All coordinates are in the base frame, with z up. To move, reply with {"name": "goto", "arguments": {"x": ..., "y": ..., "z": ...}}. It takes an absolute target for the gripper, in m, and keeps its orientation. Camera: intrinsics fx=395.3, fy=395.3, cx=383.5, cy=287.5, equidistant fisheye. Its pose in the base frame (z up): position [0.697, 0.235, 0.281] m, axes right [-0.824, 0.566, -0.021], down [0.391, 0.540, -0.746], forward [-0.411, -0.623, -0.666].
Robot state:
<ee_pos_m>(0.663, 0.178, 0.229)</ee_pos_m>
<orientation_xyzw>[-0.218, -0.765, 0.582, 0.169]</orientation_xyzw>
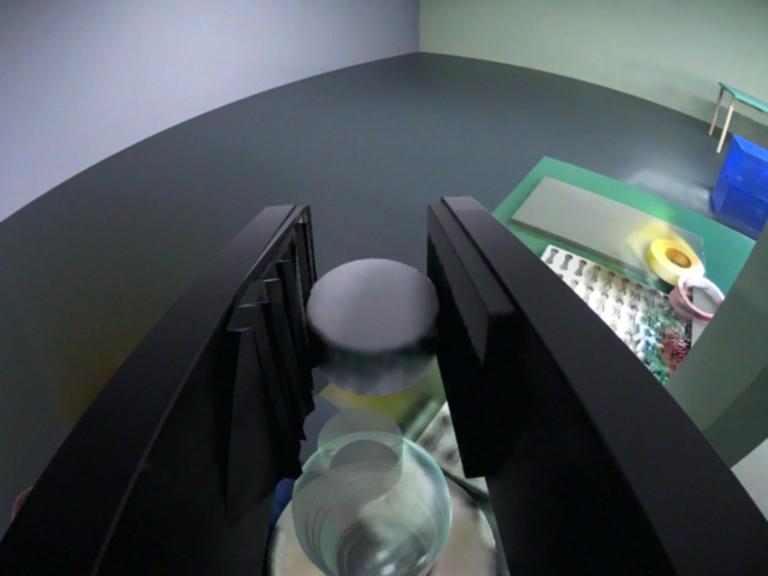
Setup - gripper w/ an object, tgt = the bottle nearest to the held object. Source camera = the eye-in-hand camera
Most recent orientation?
[-0.218, -0.765, 0.582, 0.169]
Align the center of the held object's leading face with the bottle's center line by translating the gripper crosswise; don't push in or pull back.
{"name": "goto", "arguments": {"x": 0.671, "y": 0.181, "z": 0.229}}
